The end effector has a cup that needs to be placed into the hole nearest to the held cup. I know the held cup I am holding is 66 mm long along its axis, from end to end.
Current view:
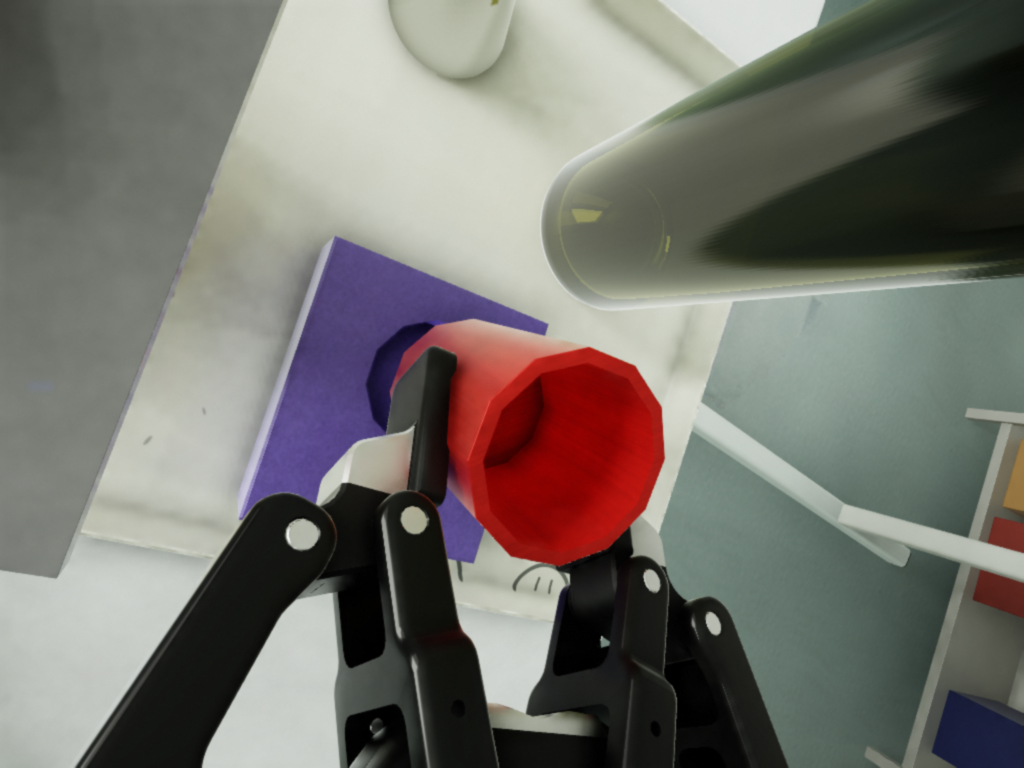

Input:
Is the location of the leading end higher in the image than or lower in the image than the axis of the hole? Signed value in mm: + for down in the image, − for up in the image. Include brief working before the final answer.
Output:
Leading end at (465, 394), hole at (432, 386)
Gap along the axis ≈ 30.9 mm
Pushed straight in, it lands at (433, 386)
Its miss has a component of 0.5 px up in the image
Scale that way ≈ 2.88 px/mm
Offset = 0.5 / 2.88 = 0.2 mm
So: -0.2

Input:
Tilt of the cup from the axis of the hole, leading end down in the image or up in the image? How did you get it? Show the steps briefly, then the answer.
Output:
Leading end at (465, 394)
50 mm back along its center line: (539, 438)
If it were straight, that would be at (544, 414)
The difference has a component of 24.7 px down in the image
At about 4.48 px/mm, that's 24.7 / 4.48 = 5.5 mm
Its tail end leans asin(5.5 / 50) = 6° that way, so its leading end points up in the image
So: up

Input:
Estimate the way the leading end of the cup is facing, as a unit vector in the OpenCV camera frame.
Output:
[-0.40, -0.18, 0.90]
